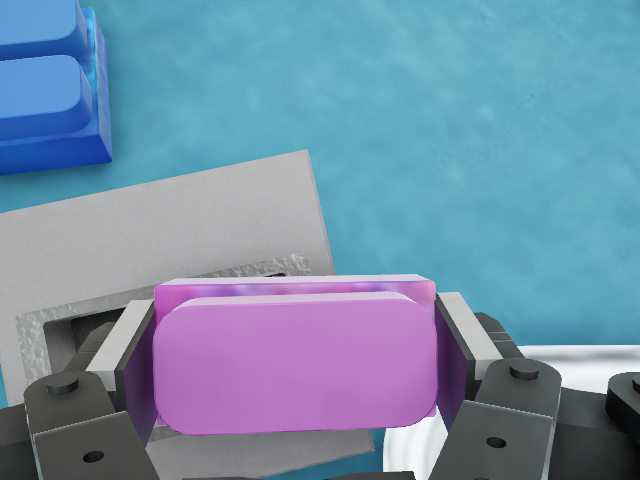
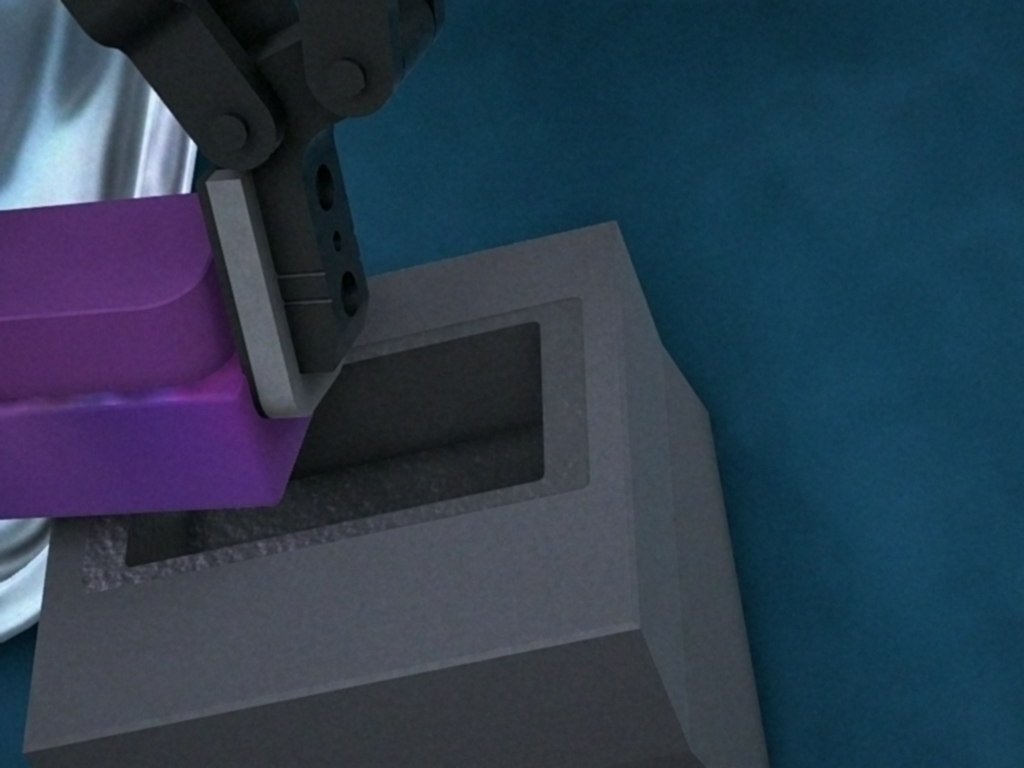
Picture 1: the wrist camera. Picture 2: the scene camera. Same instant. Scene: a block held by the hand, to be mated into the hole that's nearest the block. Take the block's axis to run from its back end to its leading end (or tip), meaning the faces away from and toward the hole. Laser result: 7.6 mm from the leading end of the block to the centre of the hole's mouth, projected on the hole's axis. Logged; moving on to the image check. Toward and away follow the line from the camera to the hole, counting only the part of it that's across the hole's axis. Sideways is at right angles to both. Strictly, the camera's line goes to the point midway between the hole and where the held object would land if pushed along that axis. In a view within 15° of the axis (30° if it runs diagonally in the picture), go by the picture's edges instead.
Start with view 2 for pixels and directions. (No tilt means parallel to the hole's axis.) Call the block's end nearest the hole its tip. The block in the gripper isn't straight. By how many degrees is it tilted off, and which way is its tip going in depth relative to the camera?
4°, tip toward the camera
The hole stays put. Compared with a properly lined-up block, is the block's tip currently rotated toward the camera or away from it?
The tip is rotated 4° toward the camera.
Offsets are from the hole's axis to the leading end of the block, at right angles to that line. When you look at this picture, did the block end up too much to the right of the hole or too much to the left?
left
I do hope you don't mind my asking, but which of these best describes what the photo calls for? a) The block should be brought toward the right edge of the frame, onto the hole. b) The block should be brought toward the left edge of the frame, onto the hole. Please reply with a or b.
a
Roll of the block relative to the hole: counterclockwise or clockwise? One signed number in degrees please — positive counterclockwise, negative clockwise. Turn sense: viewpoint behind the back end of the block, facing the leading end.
-11
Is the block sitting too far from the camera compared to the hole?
Yes
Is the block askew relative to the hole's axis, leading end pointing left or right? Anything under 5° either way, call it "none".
none
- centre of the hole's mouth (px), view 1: (177, 357)
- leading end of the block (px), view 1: (297, 337)
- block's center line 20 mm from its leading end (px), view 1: (299, 352)
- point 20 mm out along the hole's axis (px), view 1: (163, 365)
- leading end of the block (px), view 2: (117, 446)
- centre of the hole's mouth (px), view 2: (334, 442)
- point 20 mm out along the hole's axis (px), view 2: (289, 350)
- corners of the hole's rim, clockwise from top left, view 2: (140, 409), (540, 319), (544, 479), (124, 569)
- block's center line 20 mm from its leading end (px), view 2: (69, 345)
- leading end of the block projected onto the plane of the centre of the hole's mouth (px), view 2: (136, 479)
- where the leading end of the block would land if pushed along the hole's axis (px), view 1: (297, 335)
